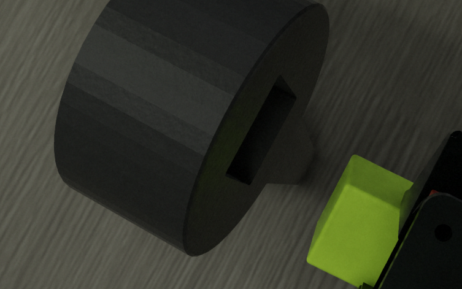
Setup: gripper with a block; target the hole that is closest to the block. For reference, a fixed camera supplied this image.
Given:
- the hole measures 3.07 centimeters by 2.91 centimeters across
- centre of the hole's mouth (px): (263, 133)
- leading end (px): (330, 205)
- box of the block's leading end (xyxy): [304, 152, 353, 263]
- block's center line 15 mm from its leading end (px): (380, 229)
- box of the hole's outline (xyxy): [224, 73, 297, 185]
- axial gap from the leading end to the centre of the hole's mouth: 24.9 mm
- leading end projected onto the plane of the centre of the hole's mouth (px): (249, 162)

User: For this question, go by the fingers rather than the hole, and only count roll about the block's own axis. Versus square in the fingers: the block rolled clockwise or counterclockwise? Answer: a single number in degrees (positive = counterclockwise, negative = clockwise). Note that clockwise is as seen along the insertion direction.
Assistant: +12

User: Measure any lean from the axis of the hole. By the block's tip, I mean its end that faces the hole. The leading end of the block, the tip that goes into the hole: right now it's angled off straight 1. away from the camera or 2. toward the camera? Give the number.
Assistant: 2

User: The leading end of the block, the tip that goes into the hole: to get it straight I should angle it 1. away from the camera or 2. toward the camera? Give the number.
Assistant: 1

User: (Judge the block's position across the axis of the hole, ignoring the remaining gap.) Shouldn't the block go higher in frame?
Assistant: Yes

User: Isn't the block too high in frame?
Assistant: No

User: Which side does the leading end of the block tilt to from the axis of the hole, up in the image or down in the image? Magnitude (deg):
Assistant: down, 2 degrees

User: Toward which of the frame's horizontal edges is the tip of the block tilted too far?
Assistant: Toward the bottom edge

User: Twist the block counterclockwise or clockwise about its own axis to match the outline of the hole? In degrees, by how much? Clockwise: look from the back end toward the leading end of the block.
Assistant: clockwise, 22 degrees
